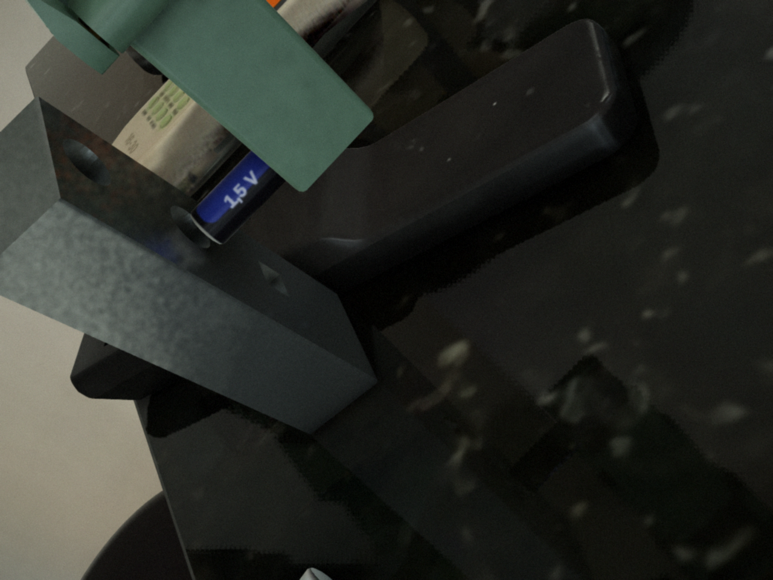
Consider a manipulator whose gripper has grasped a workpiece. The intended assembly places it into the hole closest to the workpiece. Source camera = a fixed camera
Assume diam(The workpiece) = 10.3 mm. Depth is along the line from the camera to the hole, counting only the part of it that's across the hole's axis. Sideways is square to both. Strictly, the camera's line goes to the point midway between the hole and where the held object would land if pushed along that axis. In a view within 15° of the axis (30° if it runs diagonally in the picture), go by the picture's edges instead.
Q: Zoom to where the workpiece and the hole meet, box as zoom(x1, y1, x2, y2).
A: zoom(150, 110, 310, 270)
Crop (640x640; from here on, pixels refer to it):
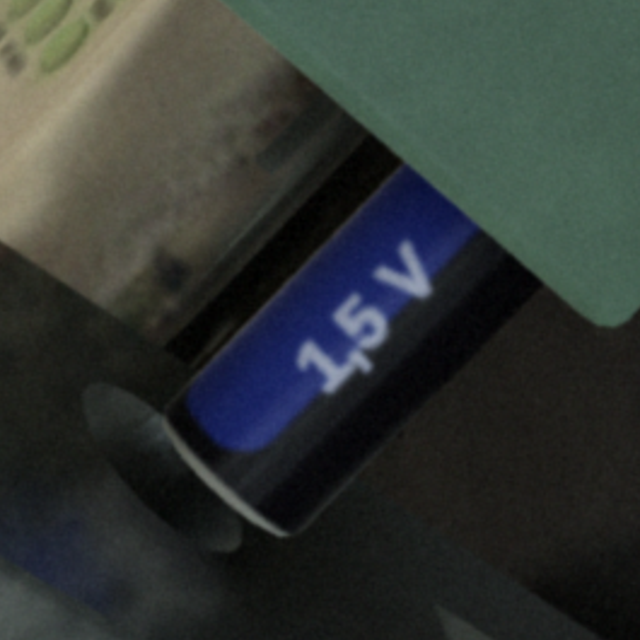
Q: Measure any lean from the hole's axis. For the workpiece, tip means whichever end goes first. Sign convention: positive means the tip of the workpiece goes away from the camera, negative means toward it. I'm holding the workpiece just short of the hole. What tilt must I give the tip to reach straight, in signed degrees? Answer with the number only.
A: 11
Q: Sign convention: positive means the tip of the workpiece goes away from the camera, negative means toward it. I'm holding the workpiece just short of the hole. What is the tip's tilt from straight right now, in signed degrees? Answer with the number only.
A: -11
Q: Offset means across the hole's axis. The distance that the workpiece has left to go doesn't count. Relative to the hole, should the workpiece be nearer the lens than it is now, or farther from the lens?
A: Farther
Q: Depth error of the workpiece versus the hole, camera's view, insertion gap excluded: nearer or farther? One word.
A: nearer
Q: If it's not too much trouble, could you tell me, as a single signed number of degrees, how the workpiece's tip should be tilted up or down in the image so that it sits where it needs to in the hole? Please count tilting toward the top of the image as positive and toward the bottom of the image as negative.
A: +4°
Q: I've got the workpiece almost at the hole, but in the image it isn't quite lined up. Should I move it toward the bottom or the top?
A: top
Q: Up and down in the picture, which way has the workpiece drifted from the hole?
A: Down
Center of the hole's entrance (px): (163, 467)
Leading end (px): (220, 482)
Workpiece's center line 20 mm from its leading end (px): (467, 230)
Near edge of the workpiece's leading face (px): (209, 491)
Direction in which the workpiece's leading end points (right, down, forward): [-0.71, 0.70, 0.06]
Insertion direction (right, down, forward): [-0.76, 0.61, 0.24]
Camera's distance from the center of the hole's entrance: 21.4 cm
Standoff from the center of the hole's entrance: 0.27 cm
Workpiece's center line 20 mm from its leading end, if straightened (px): (477, 257)
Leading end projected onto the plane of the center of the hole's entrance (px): (187, 511)
